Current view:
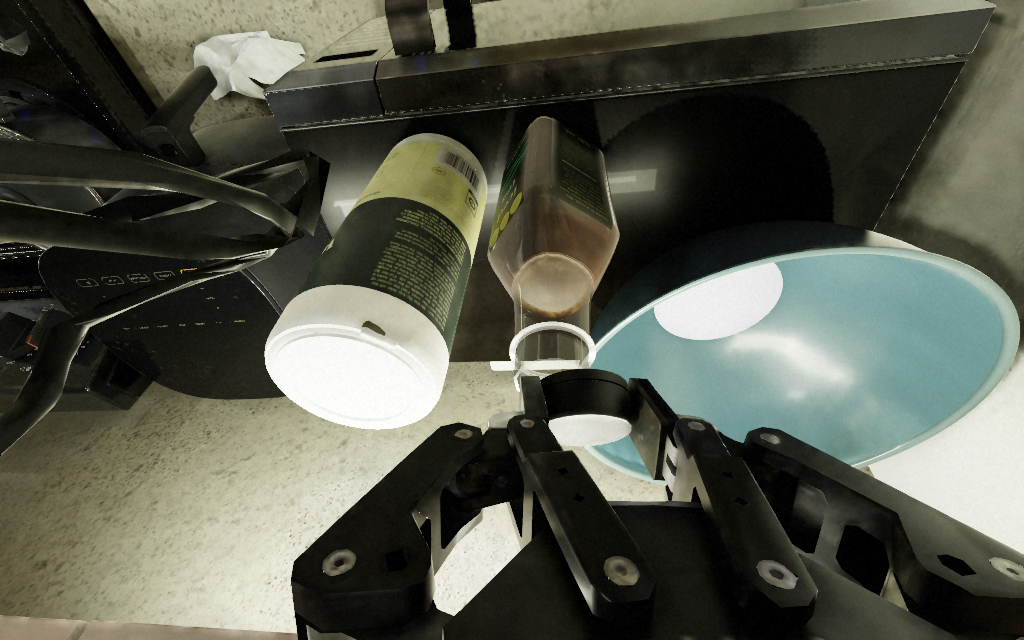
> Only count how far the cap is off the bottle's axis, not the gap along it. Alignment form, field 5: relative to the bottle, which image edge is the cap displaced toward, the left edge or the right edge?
Right edge

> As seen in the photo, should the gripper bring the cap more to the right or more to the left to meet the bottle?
It should bring it more to the left.

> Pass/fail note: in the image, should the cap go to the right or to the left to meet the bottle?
To the left

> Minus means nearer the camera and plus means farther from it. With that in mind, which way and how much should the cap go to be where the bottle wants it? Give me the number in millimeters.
+3.1 mm

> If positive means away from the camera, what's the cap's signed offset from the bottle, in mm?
-3.1 mm

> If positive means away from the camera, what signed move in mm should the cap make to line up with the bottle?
+3.1 mm

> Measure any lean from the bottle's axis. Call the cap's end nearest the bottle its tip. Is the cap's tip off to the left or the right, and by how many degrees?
The left, 3°

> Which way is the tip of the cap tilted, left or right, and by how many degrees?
Left, 3 degrees

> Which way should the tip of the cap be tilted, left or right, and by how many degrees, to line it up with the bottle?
Right, 3 degrees

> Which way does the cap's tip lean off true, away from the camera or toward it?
Toward

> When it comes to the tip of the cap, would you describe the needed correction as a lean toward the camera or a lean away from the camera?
Away

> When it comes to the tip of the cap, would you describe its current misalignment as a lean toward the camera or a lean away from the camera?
Toward
